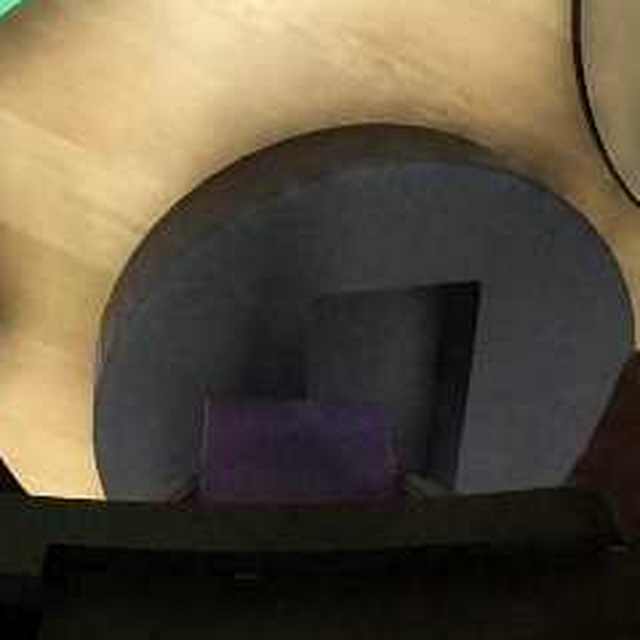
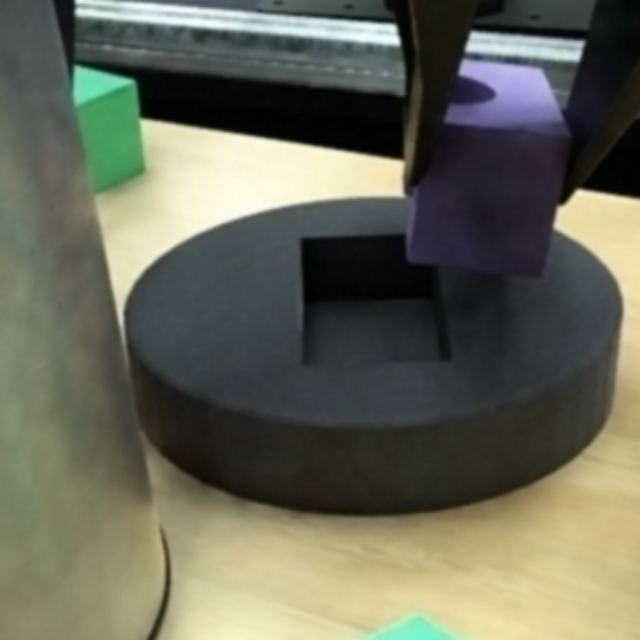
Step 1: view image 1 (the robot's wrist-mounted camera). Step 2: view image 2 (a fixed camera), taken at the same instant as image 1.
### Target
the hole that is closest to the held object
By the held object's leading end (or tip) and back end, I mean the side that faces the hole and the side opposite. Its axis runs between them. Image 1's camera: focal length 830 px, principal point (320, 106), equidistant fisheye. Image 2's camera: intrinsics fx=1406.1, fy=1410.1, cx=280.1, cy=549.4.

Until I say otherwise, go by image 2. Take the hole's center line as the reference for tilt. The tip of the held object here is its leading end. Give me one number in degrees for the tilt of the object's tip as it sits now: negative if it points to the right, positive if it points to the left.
+8.2°
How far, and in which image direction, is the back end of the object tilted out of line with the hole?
8.2° to the right
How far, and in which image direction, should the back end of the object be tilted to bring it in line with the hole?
8.2° to the left
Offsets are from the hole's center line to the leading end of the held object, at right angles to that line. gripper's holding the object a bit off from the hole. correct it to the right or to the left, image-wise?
to the left
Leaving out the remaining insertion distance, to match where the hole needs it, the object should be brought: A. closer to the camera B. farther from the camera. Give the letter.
A
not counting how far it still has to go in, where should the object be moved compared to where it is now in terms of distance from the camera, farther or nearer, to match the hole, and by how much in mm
nearer, 13.6 mm
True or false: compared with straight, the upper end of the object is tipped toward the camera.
False
